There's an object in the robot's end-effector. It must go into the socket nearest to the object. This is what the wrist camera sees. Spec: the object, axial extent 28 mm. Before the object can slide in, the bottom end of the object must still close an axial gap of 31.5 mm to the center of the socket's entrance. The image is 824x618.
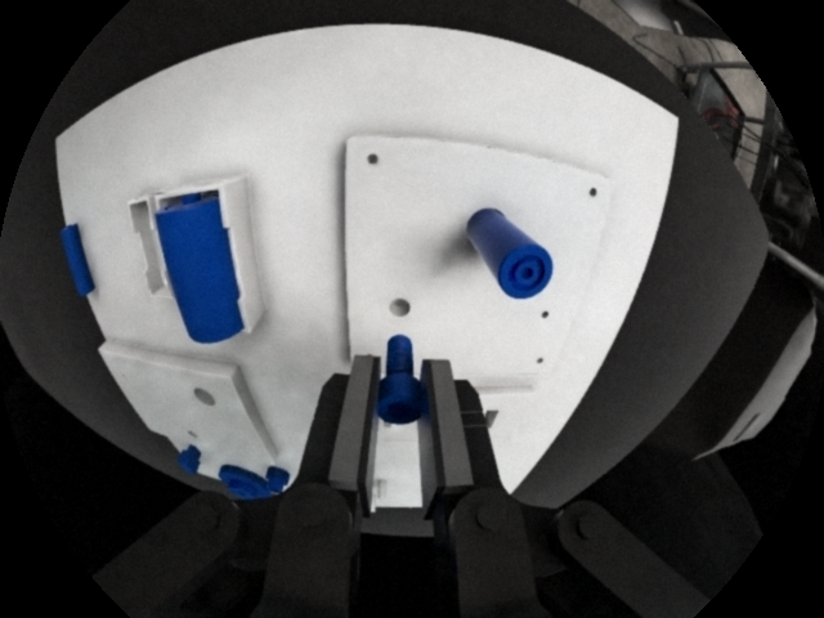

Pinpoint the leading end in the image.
[399, 344]
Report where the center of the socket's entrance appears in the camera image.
[399, 308]
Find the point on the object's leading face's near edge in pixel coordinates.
[400, 334]
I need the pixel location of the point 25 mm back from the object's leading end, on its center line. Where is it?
[399, 402]
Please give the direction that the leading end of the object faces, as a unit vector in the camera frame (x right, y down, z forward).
[-0.03, -0.52, 0.85]
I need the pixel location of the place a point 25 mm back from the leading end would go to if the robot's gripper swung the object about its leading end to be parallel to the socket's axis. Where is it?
[399, 402]
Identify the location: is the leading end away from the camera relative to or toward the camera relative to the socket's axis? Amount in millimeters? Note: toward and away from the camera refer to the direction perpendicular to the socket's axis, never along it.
toward, 5 mm
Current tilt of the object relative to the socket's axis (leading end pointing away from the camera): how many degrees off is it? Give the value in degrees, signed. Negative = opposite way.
0.2
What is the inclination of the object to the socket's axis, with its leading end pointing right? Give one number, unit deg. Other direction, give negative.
-0.4
